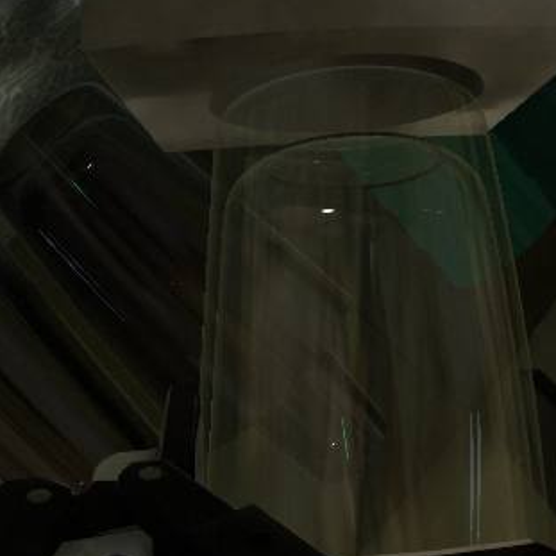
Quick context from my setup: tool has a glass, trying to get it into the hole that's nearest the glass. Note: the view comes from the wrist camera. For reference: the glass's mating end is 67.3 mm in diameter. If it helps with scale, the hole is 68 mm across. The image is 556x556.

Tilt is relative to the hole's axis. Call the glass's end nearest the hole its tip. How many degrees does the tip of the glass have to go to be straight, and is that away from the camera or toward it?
6.7°, toward the camera
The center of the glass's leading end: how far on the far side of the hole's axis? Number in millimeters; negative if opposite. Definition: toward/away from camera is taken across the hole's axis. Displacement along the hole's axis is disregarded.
-5
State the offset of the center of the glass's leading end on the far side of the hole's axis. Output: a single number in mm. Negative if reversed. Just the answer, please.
-5
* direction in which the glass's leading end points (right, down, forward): [-0.04, -0.99, 0.12]
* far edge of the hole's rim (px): [349, 131]
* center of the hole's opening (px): [346, 99]
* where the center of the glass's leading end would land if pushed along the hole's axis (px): [346, 94]
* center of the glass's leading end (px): [348, 115]
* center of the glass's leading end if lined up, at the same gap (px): [348, 120]
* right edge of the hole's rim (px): [482, 91]
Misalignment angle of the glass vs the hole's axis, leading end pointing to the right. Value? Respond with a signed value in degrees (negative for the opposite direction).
0.3
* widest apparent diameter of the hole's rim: 277 px
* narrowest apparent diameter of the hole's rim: 76 px
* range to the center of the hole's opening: 17.6 cm
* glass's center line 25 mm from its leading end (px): [356, 216]
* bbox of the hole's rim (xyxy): [208, 53, 484, 132]
